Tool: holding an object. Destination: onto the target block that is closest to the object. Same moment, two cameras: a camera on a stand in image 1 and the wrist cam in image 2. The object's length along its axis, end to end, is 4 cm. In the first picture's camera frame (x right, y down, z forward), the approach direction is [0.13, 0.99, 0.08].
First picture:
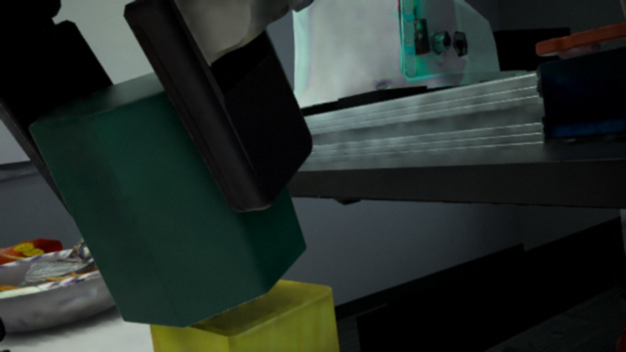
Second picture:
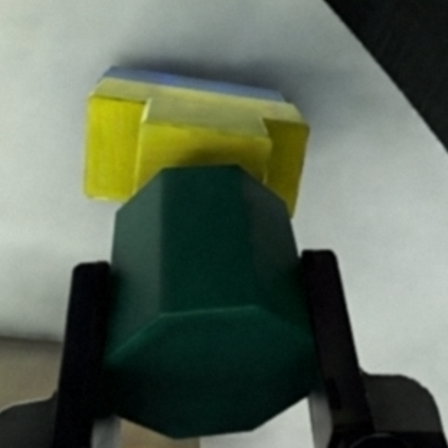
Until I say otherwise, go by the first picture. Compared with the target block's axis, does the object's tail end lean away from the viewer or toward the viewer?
toward

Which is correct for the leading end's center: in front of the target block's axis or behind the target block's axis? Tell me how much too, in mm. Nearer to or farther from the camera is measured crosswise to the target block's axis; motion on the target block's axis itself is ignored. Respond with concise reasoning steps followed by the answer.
The first picture: leading end at (214, 268), target block at (240, 298)
The second picture: leading end at (202, 233), target block at (199, 191)
Let g be the gap along the axis, d the offset away from the first picture's camera, and s the offset to the right in the first picture
s ≈ -4.4 mm
In the first picture it looks 7.0 mm out along the axis: 0.96 g + 0.28 d + 0.01 s = 7.0
In the second picture it looks 9.3 mm out along the axis: 0.33 g - 0.68 d - 0.65 s = 9.3
Solving: g = 8.8 mm, d = -5.2 mm
Answer: 5.2 mm in front

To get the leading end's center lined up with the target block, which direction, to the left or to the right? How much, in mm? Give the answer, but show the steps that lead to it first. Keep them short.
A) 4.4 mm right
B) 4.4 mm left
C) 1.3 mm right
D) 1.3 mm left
Leading end at (214, 268), target block at (240, 298)
Gap along the axis ≈ 8.8 mm
Pushed straight on, it lands at (220, 309)
Its miss has a component of 20.7 px to the left
Scale that way ≈ 4.72 px/mm
Offset = 20.7 / 4.72 = 4.4 mm
Answer: A

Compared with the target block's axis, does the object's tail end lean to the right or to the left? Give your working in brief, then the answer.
Leading end at (214, 268)
30 mm back along its center line: (161, 135)
If it were straight, that would be at (193, 125)
The difference has a component of 31.1 px to the left
At about 5.21 px/mm, that's 31.1 / 5.21 = 6.0 mm
Its tail end leans asin(6.0 / 30) = 12° that way, so its leading end points to the right
Answer: left
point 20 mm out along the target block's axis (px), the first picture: (227, 209)
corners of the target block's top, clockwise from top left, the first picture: (143, 312), (246, 273), (336, 285), (230, 334)
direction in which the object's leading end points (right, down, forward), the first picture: [0.27, 0.90, 0.33]
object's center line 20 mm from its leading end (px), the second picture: (206, 297)
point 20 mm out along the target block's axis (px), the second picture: (200, 224)
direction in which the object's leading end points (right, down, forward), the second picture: [-0.11, -0.66, 0.75]
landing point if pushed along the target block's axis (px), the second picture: (202, 218)
